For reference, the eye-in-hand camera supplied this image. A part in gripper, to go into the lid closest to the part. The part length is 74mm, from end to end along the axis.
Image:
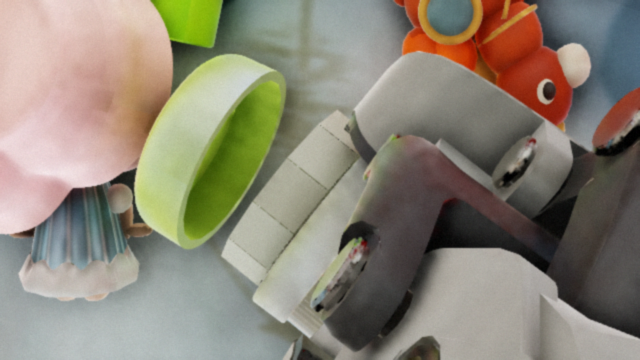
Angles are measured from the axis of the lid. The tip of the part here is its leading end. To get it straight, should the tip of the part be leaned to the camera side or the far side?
Lean it 6° to the far side.
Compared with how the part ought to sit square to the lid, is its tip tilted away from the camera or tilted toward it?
Toward it
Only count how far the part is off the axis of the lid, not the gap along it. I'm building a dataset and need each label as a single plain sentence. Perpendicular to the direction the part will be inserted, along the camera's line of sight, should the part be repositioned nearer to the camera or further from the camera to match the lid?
It should be repositioned further from the camera.
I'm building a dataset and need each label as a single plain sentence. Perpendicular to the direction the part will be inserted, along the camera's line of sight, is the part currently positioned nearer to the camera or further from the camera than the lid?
It is positioned nearer to the camera.
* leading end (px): (282, 183)
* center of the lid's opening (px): (235, 161)
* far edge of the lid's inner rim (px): (255, 172)
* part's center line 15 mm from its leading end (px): (340, 231)
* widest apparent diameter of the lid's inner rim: 177 px
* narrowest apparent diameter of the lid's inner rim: 52 px
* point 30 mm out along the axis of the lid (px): (356, 227)
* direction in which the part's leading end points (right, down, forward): [-0.78, -0.62, 0.08]
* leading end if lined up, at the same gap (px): (290, 191)
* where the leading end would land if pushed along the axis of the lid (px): (222, 151)
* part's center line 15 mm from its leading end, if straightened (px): (347, 219)
